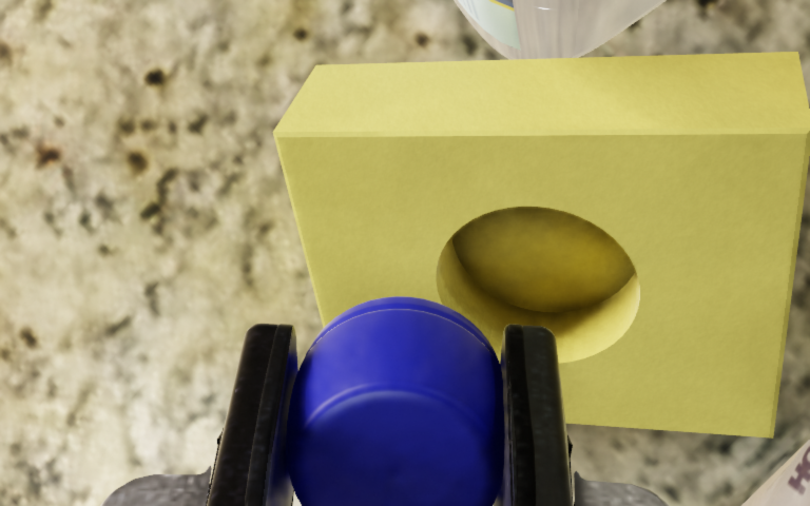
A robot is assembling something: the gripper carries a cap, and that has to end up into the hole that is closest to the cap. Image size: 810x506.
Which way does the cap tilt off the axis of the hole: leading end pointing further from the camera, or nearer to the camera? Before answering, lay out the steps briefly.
If it were straight, the cap would be seen about 48° from end-on
It's seen about 32° from end-on
Its back end leans 48 - 32 = 16° nearer to the camera, so its leading end points further from the camera
=> Further
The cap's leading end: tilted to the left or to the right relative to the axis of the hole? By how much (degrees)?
8 degrees left
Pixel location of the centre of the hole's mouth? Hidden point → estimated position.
[535, 289]
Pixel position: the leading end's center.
[402, 379]
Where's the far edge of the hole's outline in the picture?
[514, 359]
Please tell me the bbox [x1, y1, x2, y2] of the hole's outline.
[436, 206, 639, 363]
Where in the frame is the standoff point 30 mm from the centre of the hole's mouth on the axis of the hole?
[510, 420]
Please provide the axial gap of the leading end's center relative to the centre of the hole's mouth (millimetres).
26.5
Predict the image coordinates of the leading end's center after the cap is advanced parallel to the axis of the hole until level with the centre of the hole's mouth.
[437, 270]
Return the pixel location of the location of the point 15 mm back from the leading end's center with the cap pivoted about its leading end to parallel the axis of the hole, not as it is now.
[378, 455]
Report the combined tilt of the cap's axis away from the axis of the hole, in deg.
17
